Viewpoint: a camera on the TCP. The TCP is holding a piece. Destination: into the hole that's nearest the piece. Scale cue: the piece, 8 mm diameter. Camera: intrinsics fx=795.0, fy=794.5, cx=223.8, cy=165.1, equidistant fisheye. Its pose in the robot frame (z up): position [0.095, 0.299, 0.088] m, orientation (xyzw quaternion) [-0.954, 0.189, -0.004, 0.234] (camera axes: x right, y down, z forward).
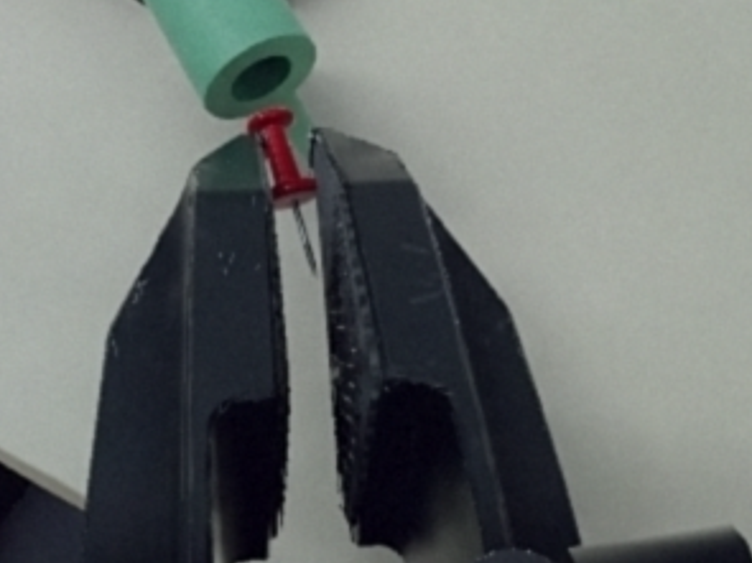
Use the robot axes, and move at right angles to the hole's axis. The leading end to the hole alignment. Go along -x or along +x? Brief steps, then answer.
Move right ≈ 1.9 mm, along [0.97, 0.08, 0.24]
Move farther from the camera ≈ -1.6 mm, along [0.24, 0.02, -0.97]
x: 1.9 × 0.97 + -1.6 × 0.24 = 1.5 mm
=> +x
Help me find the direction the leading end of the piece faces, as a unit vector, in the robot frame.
[0.13, 0.99, 0.10]
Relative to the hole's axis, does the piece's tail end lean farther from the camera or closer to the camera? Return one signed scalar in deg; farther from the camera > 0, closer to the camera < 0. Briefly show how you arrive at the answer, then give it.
If it were straight, the piece would be seen about 63° from end-on
It's seen about 66° from end-on
Its tail end leans 66 - 63 = 3° farther from the camera, so its leading end points closer to the camera
=> 3
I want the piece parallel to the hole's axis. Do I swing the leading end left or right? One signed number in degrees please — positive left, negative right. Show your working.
Leading end at (268, 116)
20 mm back along its center line: (308, 251)
If it were straight, that would be at (339, 235)
The difference has a component of 35.1 px left
At about 7.77 px/mm, that's 35.1 / 7.77 = 4.5 mm
Its tail end leans asin(4.5 / 20) = 13° that way, so its leading end points right
=> 13
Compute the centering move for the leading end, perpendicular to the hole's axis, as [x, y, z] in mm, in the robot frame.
[1.5, 0.1, 2.1]
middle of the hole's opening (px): (261, 78)
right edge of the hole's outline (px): (290, 61)
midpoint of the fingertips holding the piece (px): (287, 147)
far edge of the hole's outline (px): (270, 93)
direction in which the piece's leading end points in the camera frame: [-0.24, -0.90, 0.36]
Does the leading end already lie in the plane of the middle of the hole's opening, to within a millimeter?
no
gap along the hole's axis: 4.7 mm
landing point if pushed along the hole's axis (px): (252, 91)
